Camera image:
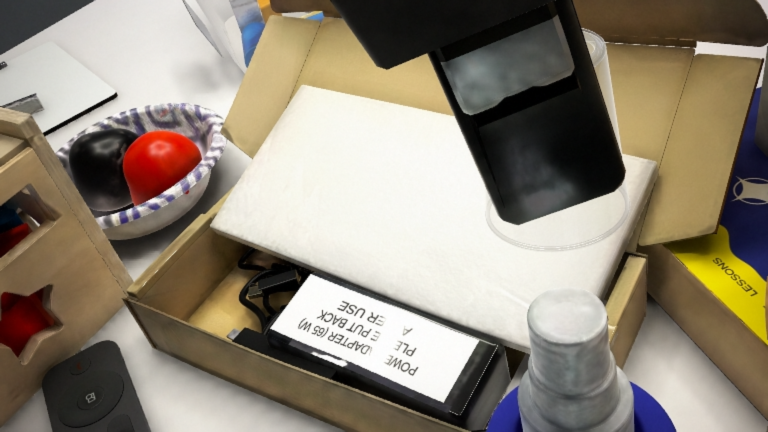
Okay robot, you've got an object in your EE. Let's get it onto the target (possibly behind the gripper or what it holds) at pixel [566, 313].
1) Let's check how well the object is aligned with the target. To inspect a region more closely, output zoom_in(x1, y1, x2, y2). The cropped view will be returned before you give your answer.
zoom_in(380, 100, 680, 400)
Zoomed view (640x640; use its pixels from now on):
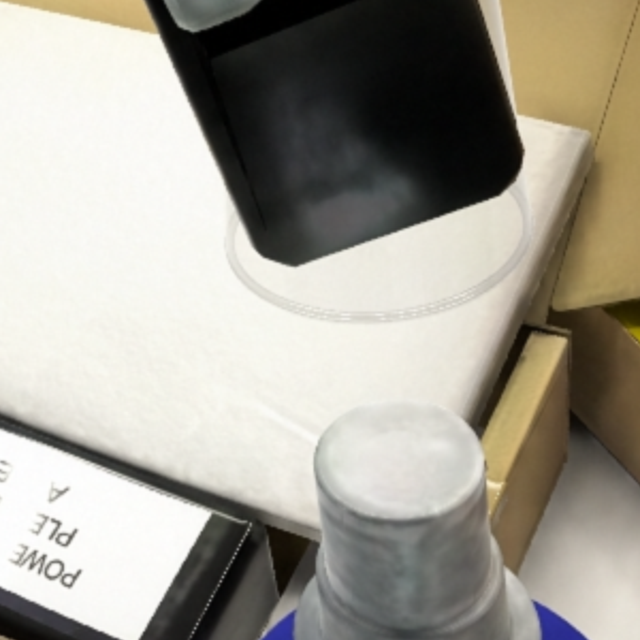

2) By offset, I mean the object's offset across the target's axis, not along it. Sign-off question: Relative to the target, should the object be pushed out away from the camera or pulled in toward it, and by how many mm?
Out away from the camera, 1.7 mm

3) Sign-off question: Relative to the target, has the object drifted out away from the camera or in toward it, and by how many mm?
In toward the camera, 1.7 mm

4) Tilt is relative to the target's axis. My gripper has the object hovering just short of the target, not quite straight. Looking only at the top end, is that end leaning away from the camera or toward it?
Away from the camera.

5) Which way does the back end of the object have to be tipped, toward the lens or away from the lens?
Toward the lens

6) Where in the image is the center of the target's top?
[397, 456]

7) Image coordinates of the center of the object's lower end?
[375, 232]

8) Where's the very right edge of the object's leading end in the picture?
[533, 218]

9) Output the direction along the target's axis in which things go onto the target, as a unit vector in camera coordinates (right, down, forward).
[0.21, 0.74, 0.63]

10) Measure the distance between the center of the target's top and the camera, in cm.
17.5 cm

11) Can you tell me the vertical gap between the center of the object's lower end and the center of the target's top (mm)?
32.9 mm

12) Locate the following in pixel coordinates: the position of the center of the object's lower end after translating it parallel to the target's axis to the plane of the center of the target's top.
[397, 468]

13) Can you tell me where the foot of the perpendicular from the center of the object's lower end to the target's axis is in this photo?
[375, 220]
